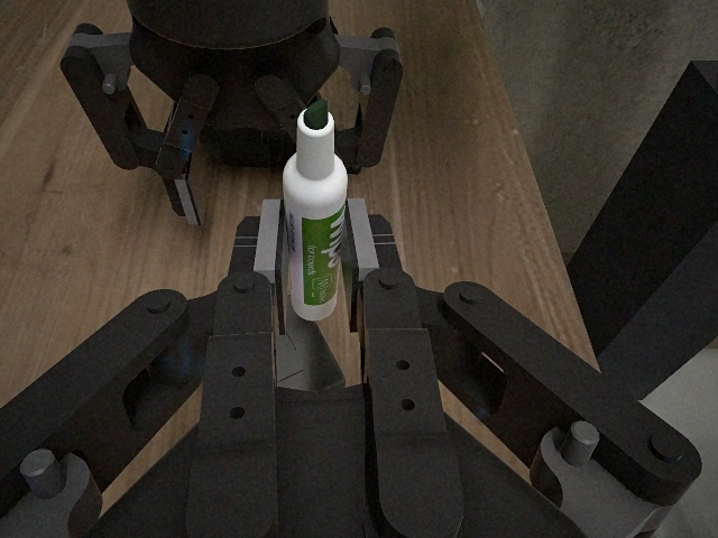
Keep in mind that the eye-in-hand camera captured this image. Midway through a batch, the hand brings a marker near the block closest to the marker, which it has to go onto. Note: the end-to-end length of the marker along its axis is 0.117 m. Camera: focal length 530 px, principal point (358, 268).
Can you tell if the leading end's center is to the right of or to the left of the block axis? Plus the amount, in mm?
right, 22.6 mm
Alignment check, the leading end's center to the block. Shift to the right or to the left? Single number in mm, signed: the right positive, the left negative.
-22.6
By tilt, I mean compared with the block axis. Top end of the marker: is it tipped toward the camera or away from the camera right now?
toward
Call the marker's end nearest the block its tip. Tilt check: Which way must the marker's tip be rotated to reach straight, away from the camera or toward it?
The tip must be rotated 13° toward the camera.
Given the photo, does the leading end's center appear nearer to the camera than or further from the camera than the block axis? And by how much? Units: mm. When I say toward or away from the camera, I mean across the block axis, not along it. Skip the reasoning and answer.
further, 6.0 mm
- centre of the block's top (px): (265, 354)
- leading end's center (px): (313, 300)
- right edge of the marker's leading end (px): (336, 297)
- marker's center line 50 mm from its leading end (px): (314, 245)
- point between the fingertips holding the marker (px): (314, 237)
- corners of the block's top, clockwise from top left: (186, 329), (297, 287), (347, 380), (226, 435)
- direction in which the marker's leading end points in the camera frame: [-0.08, 0.40, 0.91]
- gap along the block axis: 28.9 mm
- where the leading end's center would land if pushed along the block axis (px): (315, 335)
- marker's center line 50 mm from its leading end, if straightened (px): (311, 216)
